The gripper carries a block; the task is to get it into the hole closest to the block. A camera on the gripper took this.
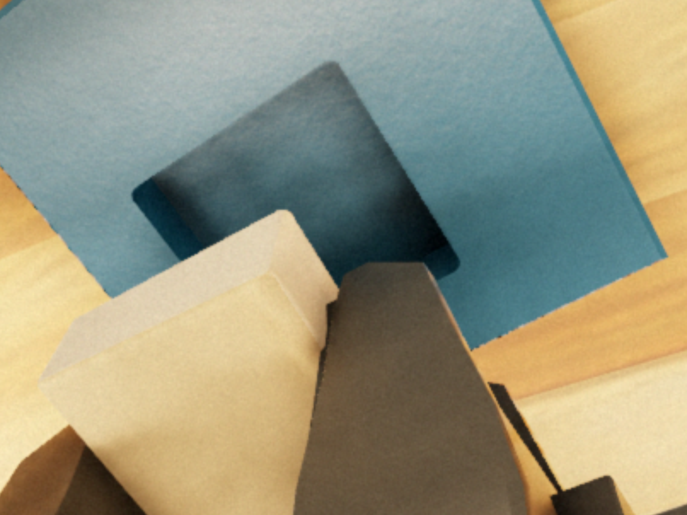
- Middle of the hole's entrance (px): (295, 229)
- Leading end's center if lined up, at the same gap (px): (276, 310)
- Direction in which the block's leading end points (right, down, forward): [0.12, -0.57, 0.81]
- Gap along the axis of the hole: 21 mm

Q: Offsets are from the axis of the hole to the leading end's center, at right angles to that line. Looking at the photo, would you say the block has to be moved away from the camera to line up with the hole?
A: No

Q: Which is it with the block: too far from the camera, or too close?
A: Too far from the camera, 8 mm.
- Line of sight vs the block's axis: 34°

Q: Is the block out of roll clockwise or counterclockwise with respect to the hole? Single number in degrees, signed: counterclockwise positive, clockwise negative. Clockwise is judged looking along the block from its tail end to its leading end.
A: -3

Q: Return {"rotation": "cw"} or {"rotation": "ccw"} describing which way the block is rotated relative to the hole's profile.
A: {"rotation": "cw"}
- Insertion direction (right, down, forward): [0.12, -0.57, 0.81]
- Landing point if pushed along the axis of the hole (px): (268, 280)

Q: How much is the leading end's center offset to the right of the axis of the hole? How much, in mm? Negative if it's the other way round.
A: -2

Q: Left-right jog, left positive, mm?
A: -2 mm
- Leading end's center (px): (245, 366)

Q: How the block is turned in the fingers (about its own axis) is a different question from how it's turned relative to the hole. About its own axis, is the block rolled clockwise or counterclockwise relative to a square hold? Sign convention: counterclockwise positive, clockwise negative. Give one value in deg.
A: -1

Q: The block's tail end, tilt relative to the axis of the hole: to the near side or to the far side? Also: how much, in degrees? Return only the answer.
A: 0°
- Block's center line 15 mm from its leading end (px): (223, 445)
